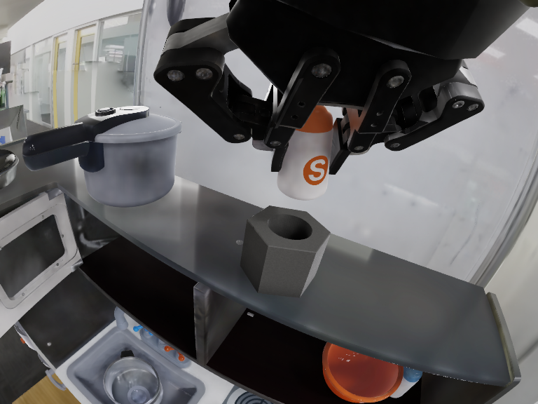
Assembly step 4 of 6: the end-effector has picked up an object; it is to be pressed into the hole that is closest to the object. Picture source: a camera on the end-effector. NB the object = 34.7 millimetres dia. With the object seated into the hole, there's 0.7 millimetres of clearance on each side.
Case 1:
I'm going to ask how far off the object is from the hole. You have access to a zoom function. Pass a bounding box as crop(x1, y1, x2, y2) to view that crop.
crop(200, 110, 390, 300)
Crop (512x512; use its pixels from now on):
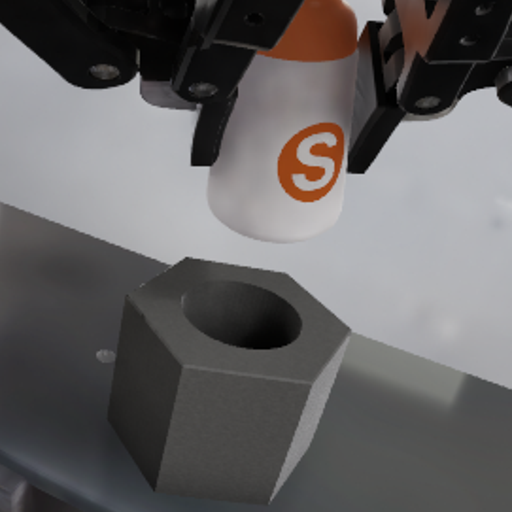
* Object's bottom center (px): (273, 208)
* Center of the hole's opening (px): (242, 312)
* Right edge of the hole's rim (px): (302, 328)
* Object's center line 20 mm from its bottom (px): (281, 139)
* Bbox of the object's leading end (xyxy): [208, 174, 336, 247]
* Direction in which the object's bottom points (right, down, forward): [-0.03, 0.79, 0.61]
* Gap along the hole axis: 37.4 mm
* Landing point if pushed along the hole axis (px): (242, 328)
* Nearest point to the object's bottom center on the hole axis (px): (271, 195)

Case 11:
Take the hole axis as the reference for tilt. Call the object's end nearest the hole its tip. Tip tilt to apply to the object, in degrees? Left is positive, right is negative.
+6°

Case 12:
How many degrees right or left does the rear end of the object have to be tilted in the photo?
6° right.

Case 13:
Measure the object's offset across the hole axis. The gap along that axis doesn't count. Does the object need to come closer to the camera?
No.

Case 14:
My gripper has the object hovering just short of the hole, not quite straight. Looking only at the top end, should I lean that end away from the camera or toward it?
Away from the camera.
